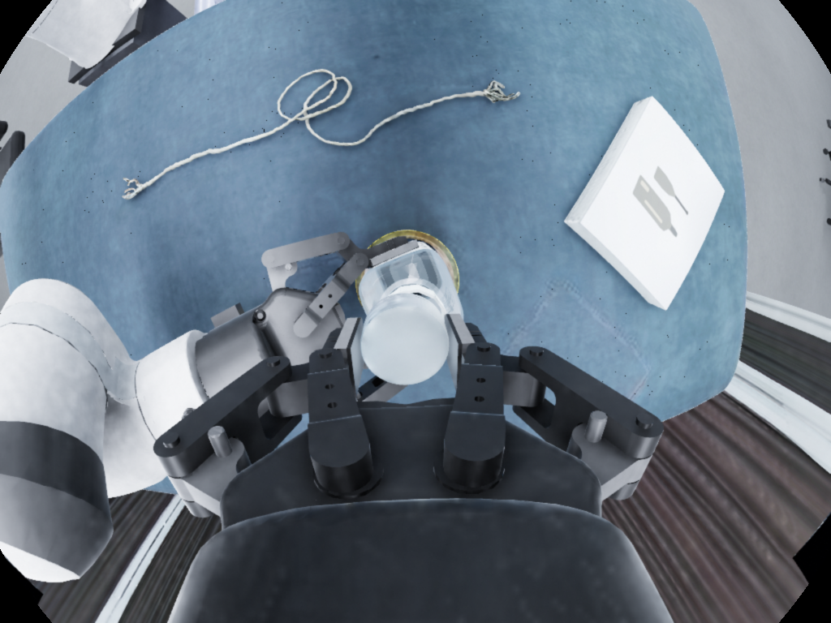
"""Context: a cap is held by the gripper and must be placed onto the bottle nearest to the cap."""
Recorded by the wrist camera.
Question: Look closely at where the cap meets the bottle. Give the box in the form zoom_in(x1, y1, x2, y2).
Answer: zoom_in(350, 230, 510, 390)
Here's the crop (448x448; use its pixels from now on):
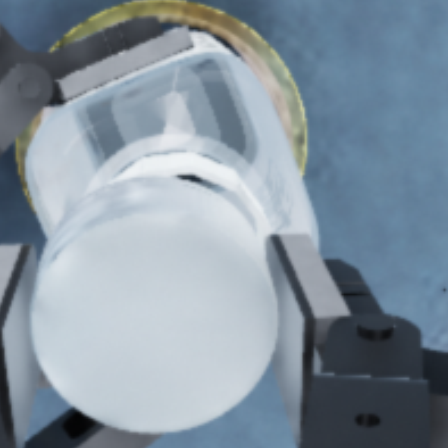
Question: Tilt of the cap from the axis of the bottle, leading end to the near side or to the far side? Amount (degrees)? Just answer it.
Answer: 5 deg to the near side
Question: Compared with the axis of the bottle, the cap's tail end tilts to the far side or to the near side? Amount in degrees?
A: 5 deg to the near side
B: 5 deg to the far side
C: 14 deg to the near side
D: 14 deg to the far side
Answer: B
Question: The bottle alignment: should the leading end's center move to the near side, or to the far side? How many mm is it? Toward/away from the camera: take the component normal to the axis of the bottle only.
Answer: 3.3 mm to the near side
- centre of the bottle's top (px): [178, 261]
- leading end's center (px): [153, 285]
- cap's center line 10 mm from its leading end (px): [153, 309]
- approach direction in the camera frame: [-0.03, -0.25, 0.97]
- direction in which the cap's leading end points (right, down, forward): [-0.04, -0.33, 0.94]
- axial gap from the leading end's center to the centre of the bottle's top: 3.1 mm
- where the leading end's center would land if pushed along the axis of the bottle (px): [153, 280]
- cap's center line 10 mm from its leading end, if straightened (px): [153, 304]
